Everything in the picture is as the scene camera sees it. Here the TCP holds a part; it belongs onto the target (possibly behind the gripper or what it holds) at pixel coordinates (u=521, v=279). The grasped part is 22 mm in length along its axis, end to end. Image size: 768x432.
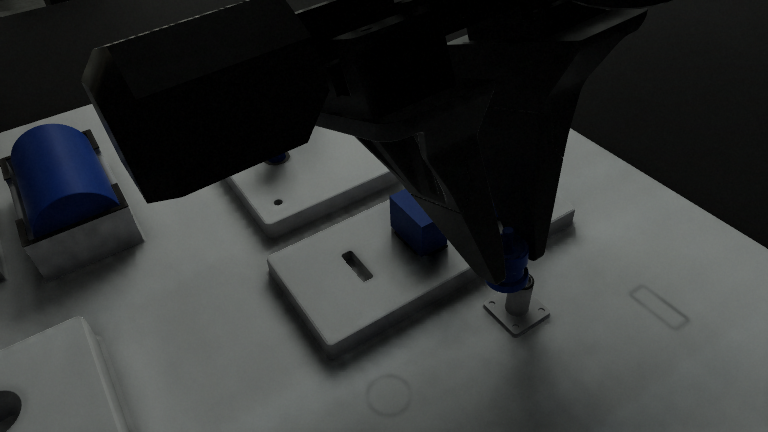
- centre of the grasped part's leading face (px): (506, 278)
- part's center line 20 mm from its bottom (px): (508, 234)
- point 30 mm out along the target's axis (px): (534, 215)
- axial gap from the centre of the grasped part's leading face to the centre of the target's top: 2.6 mm
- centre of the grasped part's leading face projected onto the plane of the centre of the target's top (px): (505, 283)
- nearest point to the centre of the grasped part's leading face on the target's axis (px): (522, 274)
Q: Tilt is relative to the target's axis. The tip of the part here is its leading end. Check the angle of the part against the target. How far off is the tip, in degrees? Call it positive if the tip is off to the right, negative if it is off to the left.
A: +5°
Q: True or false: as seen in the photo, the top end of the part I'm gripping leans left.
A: True
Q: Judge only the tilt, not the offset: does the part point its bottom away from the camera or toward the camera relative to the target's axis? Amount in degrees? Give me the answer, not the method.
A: toward, 1°
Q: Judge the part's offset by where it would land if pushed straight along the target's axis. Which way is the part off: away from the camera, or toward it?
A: toward
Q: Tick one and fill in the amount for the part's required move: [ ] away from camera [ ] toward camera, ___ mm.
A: Away from camera, 2.9 mm
